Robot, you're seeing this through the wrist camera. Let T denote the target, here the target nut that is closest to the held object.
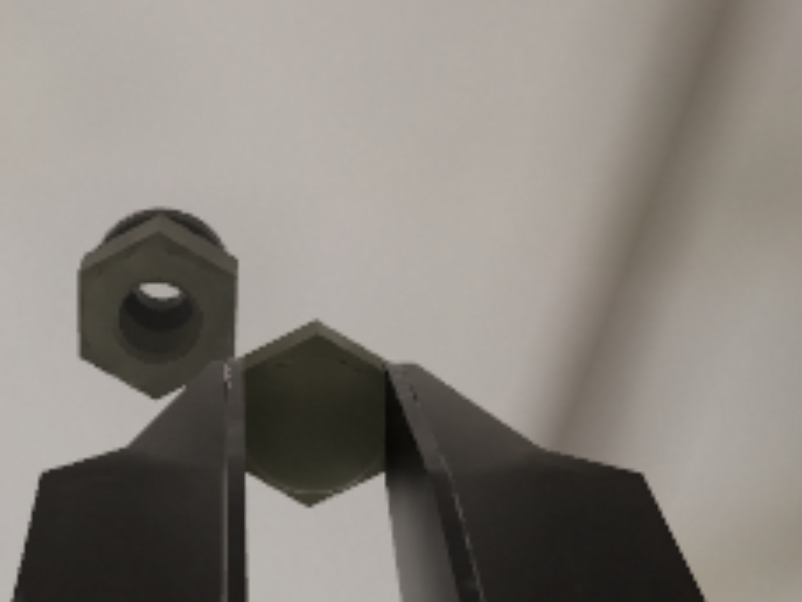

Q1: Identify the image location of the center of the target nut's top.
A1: [156, 320]

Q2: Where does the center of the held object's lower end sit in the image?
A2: [311, 403]

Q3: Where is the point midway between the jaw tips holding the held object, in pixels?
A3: [311, 387]

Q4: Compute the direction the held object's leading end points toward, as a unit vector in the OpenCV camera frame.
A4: [0.07, -0.36, 0.93]

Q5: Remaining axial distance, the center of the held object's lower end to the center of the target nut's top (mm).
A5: 12.5 mm

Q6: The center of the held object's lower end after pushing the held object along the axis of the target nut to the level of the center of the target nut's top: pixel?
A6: [307, 345]

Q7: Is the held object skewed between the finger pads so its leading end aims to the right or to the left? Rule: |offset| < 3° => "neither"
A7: neither

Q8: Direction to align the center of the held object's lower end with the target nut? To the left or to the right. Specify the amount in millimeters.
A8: left, 13.3 mm

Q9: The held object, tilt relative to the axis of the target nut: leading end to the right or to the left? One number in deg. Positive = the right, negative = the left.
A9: -1

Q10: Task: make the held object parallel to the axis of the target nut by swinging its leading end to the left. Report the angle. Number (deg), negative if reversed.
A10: -1

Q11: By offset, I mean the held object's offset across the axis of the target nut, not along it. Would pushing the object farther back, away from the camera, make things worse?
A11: Yes

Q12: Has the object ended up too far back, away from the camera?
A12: Yes
